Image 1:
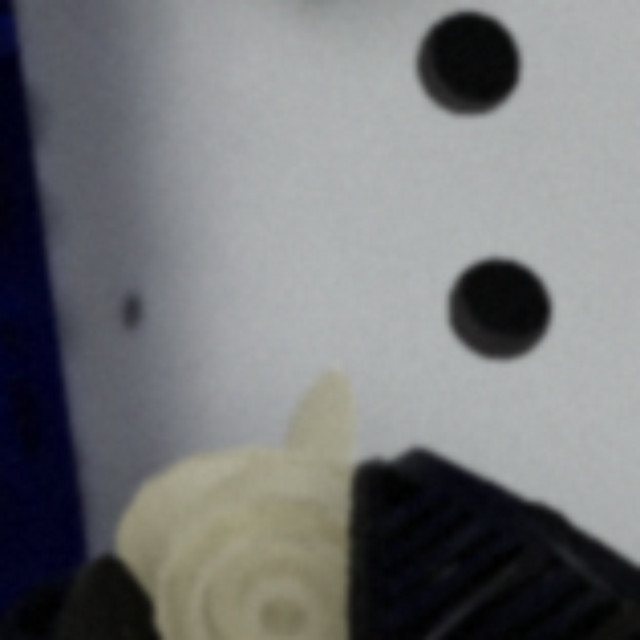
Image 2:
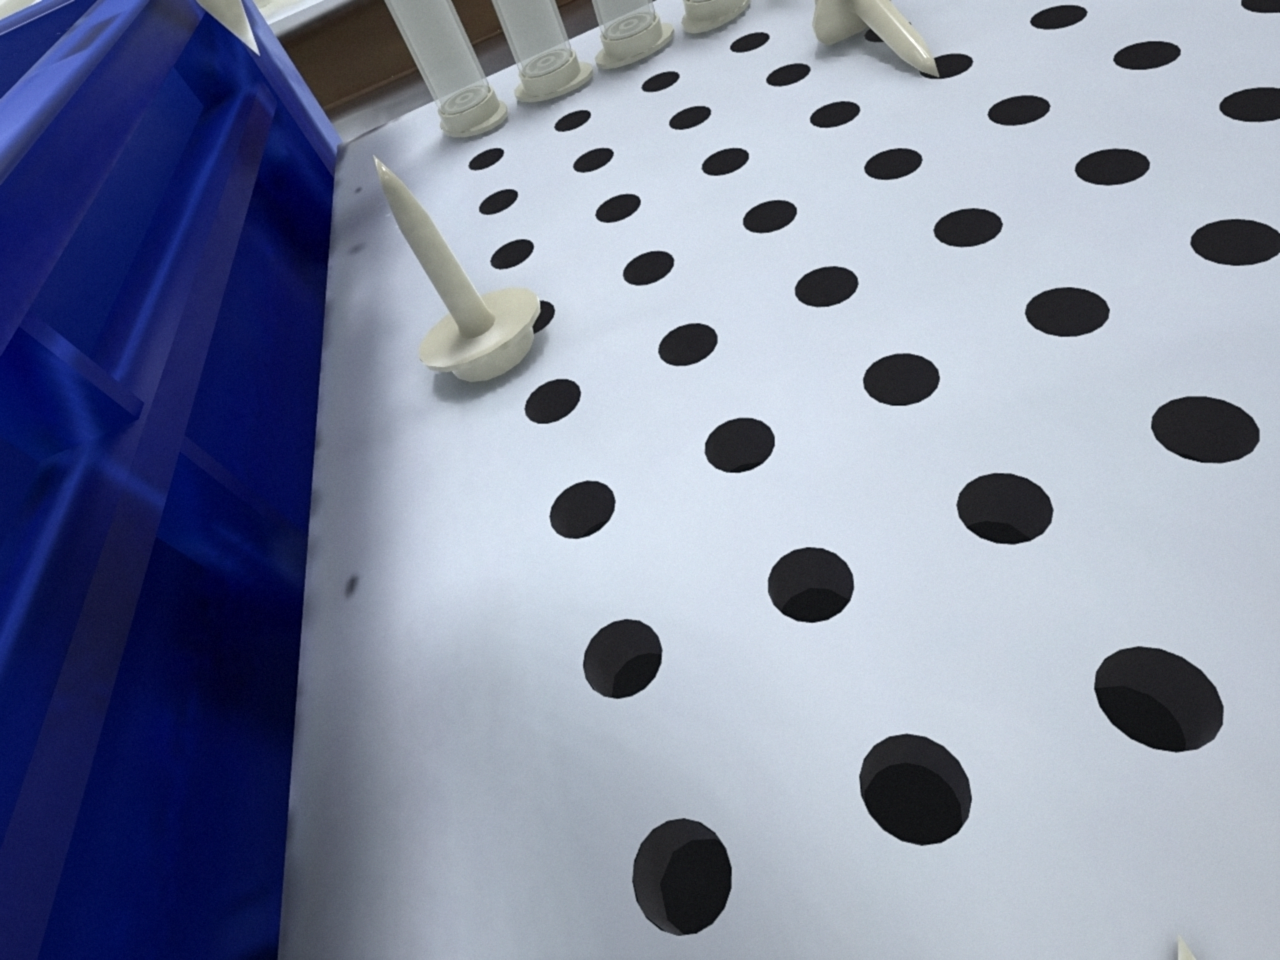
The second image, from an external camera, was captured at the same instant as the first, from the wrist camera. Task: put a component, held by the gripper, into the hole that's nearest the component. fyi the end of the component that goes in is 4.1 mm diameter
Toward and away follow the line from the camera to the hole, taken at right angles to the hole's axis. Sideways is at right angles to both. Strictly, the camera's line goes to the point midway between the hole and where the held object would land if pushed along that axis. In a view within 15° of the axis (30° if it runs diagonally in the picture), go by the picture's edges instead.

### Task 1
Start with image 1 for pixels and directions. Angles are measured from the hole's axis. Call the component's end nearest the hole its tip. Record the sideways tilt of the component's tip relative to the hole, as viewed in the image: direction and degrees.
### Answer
Left, 4°

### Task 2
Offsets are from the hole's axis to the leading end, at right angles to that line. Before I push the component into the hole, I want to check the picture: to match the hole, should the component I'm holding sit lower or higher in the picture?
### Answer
lower

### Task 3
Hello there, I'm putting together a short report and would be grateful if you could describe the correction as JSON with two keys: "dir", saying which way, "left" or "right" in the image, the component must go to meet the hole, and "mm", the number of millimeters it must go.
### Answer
{"dir": "right", "mm": 6.0}

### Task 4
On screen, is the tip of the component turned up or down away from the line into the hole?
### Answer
up

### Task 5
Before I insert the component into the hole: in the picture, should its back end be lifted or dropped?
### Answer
Lifted

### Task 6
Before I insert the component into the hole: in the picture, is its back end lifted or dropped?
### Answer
Dropped
